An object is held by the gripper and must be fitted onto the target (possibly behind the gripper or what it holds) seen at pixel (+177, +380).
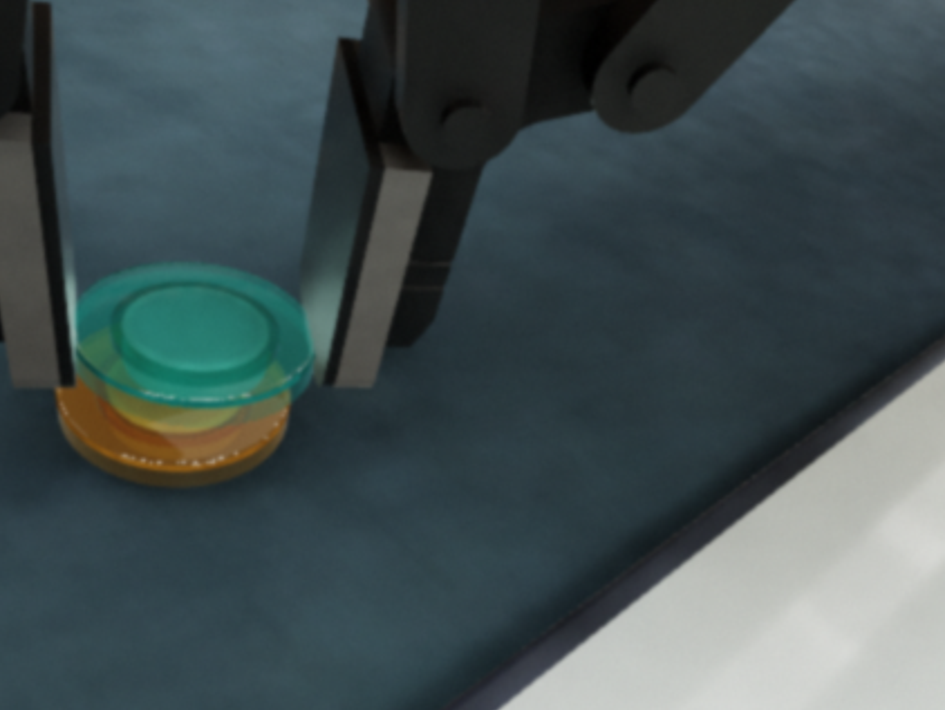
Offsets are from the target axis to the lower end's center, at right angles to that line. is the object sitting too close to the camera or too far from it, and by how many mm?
too close to the camera, 1.7 mm
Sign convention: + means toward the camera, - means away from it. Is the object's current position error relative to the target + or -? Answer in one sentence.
The error is +.
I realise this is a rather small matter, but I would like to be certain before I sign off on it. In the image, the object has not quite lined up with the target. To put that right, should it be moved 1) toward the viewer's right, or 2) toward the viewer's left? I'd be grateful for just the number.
2
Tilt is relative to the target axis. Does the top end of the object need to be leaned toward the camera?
Yes
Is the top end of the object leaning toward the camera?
No
